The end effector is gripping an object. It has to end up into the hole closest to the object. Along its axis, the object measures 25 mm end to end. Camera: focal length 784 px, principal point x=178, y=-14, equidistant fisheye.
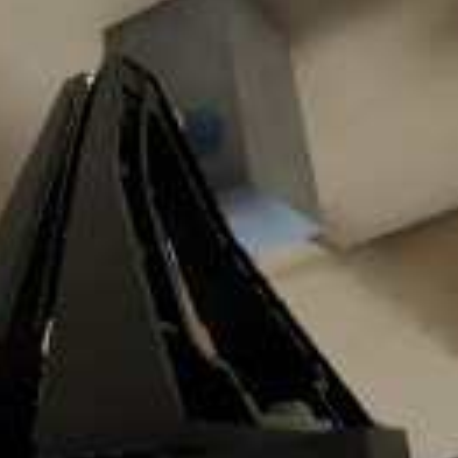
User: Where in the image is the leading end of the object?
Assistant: x=164, y=129

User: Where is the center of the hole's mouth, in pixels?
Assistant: x=197, y=133

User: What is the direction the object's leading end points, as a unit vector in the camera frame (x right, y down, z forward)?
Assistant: [0.53, 0.50, 0.69]

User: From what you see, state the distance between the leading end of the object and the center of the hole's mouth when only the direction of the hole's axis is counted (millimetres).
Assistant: 13.0 mm

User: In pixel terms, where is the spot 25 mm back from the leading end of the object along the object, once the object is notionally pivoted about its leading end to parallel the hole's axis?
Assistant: x=86, y=76

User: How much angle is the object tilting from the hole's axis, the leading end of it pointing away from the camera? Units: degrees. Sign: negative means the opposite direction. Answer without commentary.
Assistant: 2

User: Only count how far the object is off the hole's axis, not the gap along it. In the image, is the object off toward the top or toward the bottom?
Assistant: Bottom

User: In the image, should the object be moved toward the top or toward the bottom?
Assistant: Top

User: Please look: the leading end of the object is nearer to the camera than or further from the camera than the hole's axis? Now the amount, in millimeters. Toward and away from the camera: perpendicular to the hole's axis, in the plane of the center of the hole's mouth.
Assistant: Nearer, 3.3 mm

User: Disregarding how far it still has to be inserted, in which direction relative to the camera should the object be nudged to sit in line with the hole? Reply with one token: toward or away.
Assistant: away

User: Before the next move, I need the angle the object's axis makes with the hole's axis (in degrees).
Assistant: 2°
